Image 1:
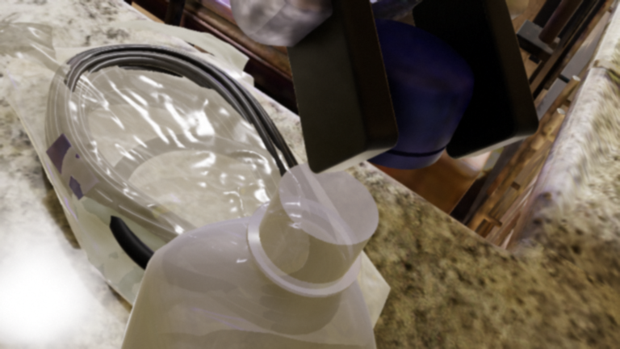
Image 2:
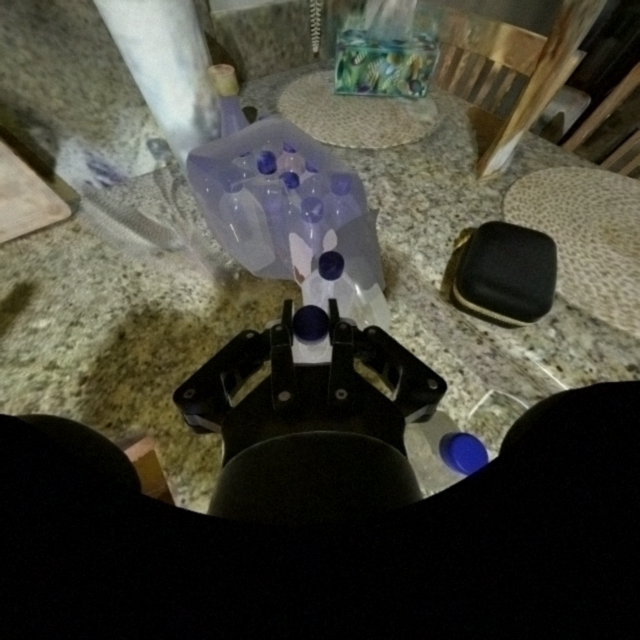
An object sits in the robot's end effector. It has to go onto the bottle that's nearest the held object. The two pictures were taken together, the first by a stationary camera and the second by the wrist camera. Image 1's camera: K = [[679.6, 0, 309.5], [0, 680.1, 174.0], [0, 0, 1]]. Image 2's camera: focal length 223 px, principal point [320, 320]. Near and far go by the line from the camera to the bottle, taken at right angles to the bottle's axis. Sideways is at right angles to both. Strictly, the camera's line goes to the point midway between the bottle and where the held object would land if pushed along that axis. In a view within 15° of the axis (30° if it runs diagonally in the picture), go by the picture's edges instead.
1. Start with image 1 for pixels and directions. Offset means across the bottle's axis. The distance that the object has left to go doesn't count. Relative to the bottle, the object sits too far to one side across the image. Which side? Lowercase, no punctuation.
right
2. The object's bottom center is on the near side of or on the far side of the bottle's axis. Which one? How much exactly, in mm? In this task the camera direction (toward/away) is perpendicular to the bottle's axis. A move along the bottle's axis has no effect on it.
far side, 1.7 mm
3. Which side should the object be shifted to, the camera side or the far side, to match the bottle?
The camera side, 1.7 mm.
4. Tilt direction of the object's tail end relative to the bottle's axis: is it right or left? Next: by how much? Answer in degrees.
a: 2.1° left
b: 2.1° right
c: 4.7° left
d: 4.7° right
c
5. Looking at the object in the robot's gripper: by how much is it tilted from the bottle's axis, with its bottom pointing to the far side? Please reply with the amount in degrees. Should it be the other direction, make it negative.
-4.8
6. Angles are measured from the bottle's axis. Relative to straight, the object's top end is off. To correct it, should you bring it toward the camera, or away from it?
toward
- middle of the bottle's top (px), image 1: [329, 201]
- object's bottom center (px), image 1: [377, 124]
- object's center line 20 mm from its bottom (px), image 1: [411, 45]
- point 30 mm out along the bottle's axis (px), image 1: [378, 109]
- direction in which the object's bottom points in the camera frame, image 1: [-0.28, 0.76, 0.59]
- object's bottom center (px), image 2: [311, 328]
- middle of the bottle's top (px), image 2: [313, 338]
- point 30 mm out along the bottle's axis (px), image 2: [313, 326]
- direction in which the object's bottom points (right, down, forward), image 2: [-0.02, 0.32, 0.95]
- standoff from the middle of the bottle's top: 25.3 mm
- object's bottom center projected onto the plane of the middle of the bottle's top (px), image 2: [311, 339]
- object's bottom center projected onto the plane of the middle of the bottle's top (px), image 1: [336, 199]
